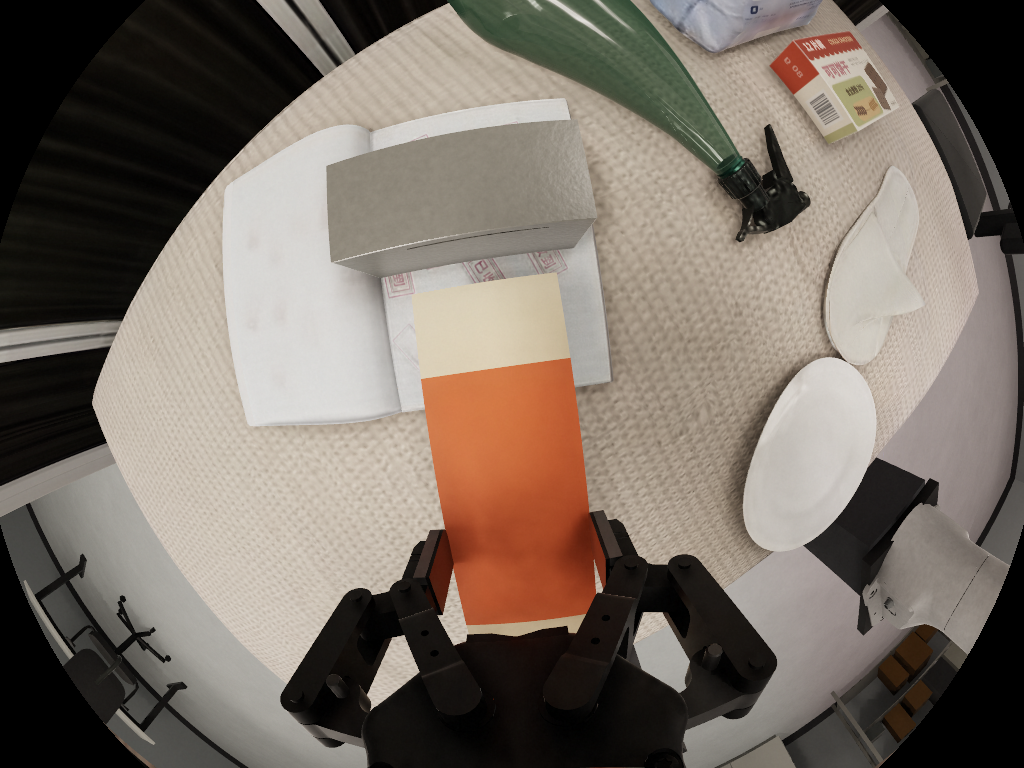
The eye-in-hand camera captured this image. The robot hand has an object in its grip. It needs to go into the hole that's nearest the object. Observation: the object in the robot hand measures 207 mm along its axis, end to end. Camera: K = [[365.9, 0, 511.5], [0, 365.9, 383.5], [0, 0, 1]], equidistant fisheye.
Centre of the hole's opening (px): (476, 236)
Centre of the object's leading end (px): (482, 282)
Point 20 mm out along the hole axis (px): (481, 276)
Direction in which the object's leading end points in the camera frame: [-0.14, -0.99, 0.01]
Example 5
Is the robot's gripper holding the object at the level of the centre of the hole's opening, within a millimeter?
No
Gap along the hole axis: 23.4 mm
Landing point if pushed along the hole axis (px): (476, 233)
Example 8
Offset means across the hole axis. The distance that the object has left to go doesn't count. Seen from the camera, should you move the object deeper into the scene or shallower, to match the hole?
Deeper
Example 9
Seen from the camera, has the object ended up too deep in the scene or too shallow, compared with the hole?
Too shallow
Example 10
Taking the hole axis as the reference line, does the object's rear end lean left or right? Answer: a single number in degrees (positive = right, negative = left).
-0.3
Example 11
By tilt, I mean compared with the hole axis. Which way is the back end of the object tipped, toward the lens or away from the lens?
Toward the lens
